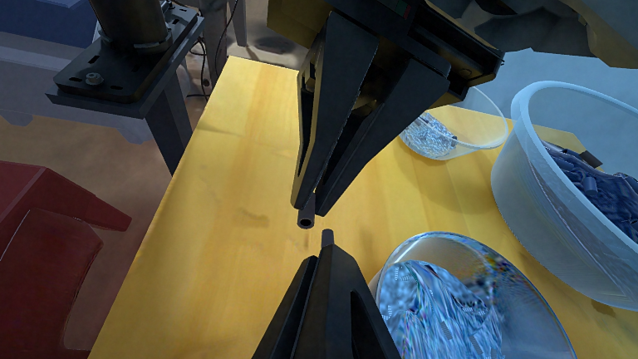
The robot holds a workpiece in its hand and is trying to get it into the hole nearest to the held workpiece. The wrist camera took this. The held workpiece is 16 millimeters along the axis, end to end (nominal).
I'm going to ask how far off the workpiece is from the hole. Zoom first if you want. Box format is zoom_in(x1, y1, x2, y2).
zoom_in(260, 170, 380, 290)
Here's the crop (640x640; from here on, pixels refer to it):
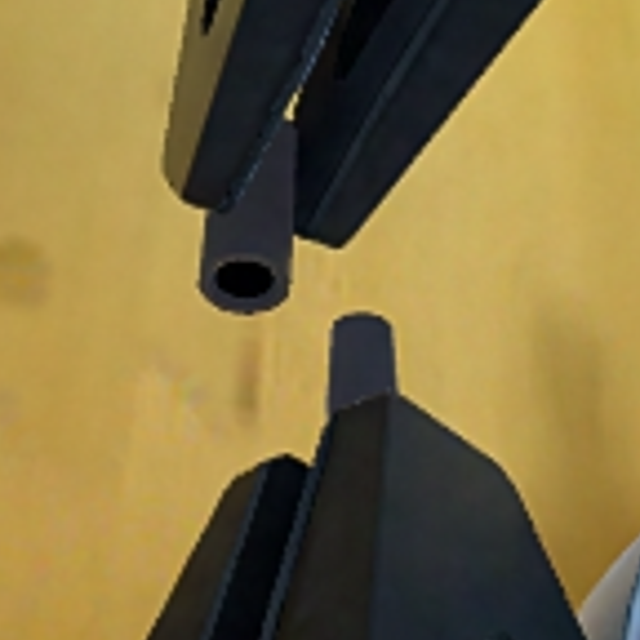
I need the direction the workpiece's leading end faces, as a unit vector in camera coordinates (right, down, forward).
[0.01, -0.70, 0.72]
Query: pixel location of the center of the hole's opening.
[244, 284]
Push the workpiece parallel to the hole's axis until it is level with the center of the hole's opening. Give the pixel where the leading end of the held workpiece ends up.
[364, 171]
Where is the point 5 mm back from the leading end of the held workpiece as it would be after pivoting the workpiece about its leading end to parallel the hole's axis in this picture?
[360, 386]
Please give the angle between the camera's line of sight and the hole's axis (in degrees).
50 degrees
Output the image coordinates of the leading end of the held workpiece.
[361, 329]
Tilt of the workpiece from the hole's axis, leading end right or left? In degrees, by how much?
left, 2 degrees
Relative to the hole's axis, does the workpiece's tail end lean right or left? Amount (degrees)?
right, 2 degrees
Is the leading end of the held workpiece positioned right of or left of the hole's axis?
right
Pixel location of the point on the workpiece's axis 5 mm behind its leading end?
[362, 390]
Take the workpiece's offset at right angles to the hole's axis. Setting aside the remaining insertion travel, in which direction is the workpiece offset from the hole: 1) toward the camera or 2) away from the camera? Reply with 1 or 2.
1
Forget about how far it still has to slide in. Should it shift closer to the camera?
No
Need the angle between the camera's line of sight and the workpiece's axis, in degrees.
56 degrees
